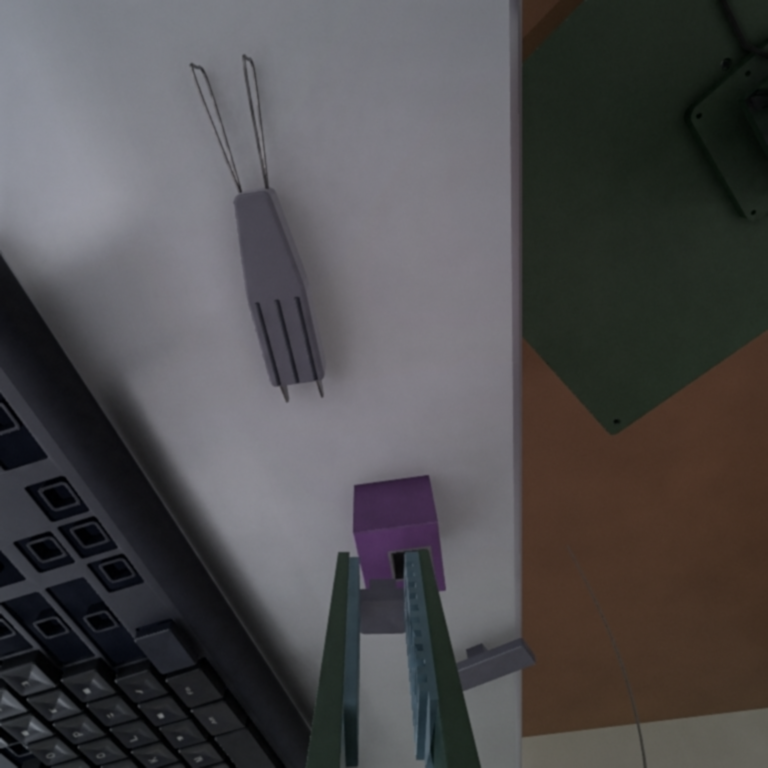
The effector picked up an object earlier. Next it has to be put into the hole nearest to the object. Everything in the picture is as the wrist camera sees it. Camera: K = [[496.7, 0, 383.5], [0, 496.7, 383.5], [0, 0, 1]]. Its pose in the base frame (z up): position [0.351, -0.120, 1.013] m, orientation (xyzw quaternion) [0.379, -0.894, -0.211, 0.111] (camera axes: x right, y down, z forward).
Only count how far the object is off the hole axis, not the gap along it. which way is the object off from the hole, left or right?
left
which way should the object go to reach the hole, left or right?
right
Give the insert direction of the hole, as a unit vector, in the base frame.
[0.00, 0.00, -1.00]
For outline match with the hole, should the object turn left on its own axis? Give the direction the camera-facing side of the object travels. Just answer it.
yes
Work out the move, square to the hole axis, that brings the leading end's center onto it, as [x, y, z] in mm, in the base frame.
[-10.1, -5.6, 0.0]
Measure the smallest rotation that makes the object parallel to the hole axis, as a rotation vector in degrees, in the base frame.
[-1, -1, 0]
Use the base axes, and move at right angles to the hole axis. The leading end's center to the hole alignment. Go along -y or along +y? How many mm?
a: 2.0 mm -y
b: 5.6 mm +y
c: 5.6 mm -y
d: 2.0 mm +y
c
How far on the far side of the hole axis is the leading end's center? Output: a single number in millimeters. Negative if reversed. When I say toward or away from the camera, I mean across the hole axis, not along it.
-4.2
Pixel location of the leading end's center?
(382, 588)
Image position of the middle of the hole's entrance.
(411, 564)
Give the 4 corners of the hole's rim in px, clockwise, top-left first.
(390, 553), (428, 548), (432, 574), (395, 579)
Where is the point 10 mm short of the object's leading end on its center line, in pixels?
(383, 614)
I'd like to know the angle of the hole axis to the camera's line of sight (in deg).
48 deg
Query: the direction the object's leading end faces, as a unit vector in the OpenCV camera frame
[-0.03, -0.44, 0.90]
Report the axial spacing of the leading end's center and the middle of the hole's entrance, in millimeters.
13.0 mm
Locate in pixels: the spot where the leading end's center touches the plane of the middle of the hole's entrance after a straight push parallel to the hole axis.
(381, 558)
